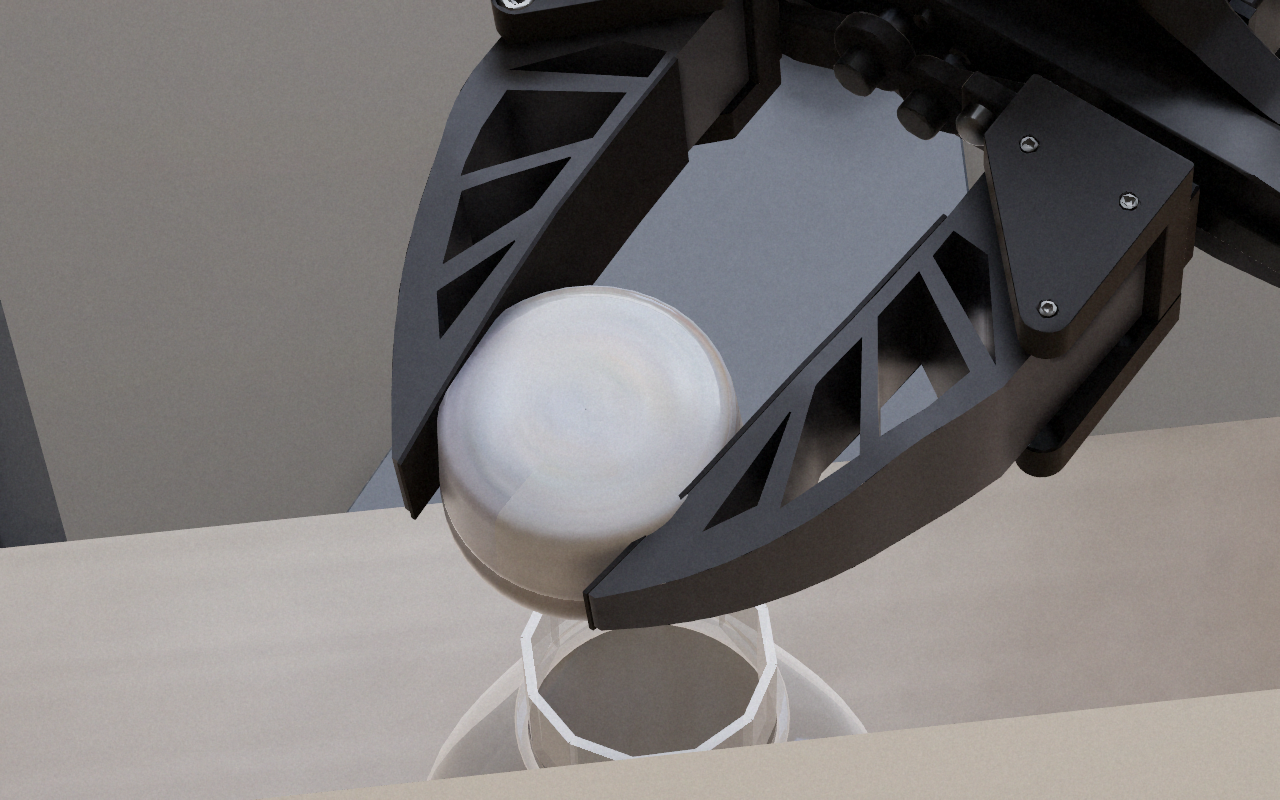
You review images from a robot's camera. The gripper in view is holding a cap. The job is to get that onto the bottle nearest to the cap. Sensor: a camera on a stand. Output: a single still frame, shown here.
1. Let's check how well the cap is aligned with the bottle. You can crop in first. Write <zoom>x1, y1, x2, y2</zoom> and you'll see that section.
<zoom>180, 40, 930, 790</zoom>
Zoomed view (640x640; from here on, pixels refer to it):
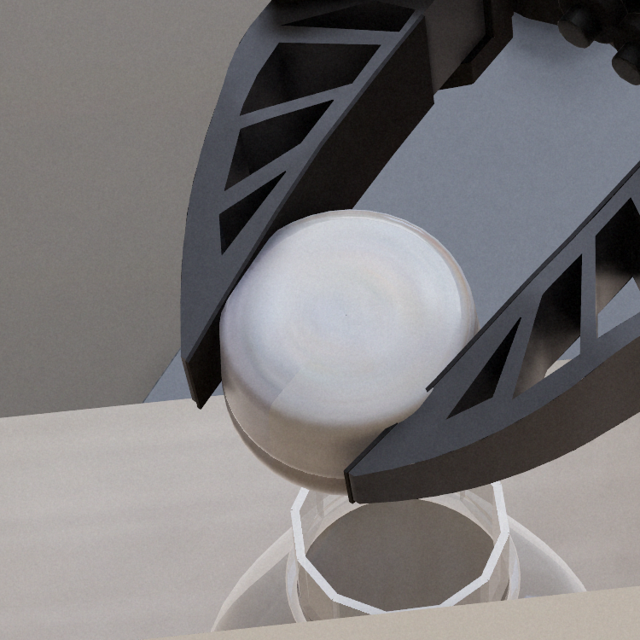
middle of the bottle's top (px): (400, 521)
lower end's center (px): (355, 379)
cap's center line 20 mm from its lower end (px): (346, 317)
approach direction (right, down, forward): [0.02, 0.53, 0.85]
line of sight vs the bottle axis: 29°
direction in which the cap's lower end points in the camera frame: [0.06, 0.48, 0.87]
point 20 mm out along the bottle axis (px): (398, 459)
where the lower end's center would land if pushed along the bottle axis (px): (359, 464)
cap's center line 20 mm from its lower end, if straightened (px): (351, 311)
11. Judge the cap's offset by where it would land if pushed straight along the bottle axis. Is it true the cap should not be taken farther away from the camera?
Yes
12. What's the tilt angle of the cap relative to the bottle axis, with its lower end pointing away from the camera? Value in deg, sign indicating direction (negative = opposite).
3
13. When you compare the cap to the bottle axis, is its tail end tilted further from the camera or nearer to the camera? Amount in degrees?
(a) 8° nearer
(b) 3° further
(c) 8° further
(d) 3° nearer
d
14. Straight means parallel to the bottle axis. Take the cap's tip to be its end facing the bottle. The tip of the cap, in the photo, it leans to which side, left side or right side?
right
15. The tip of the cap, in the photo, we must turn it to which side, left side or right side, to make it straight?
left
